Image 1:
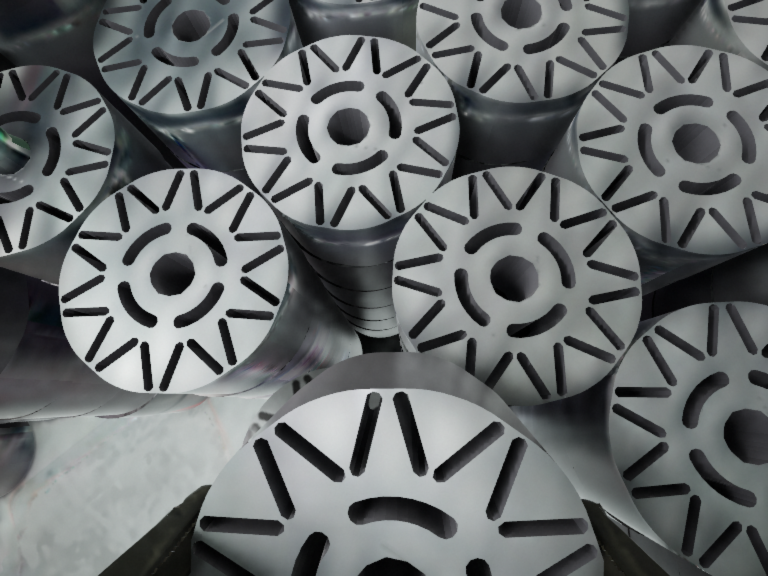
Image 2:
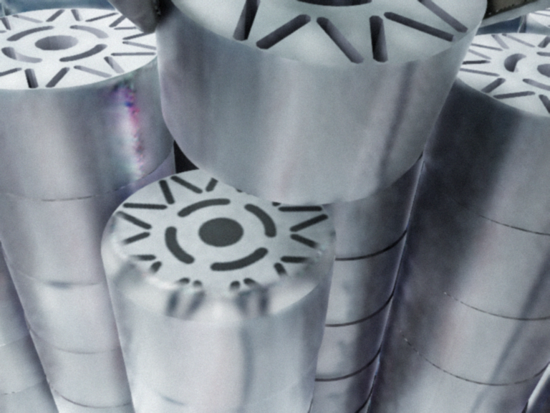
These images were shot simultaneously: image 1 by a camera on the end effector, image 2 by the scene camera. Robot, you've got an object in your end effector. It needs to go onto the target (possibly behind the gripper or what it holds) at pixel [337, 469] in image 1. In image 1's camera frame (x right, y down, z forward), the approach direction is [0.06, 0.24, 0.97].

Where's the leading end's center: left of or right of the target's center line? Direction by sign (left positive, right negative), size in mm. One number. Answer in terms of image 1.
-23
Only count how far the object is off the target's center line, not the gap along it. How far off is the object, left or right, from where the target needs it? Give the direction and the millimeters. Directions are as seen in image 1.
23 mm right
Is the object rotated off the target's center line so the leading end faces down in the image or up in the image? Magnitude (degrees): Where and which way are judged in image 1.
up, 14°
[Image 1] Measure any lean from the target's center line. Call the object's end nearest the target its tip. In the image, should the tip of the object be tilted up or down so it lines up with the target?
down
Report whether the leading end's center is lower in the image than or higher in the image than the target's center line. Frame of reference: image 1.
higher
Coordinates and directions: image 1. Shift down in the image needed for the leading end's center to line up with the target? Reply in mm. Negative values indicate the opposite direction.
+2
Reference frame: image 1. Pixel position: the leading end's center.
(395, 490)
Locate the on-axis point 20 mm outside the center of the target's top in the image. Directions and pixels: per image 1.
(327, 480)
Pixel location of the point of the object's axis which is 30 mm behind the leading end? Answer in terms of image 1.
(392, 560)
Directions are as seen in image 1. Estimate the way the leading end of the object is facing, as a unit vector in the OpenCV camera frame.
[0.05, -0.01, 1.00]
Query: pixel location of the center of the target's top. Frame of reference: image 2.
(220, 231)
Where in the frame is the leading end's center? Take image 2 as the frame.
(296, 101)
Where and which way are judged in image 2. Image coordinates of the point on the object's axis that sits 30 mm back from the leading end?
(313, 4)
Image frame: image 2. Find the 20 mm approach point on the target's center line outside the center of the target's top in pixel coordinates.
(219, 180)
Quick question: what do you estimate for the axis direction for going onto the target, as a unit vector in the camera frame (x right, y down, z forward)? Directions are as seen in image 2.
[-0.04, 0.79, 0.61]
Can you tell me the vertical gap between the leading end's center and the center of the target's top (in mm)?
44 mm
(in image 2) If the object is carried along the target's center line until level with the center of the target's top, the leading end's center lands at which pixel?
(288, 220)
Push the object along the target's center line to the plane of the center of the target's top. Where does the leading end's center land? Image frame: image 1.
(399, 465)
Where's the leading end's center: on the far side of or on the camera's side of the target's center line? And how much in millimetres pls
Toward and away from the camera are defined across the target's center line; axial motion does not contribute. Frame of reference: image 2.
far side, 6 mm
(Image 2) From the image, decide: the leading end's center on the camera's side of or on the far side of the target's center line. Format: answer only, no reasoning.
far side
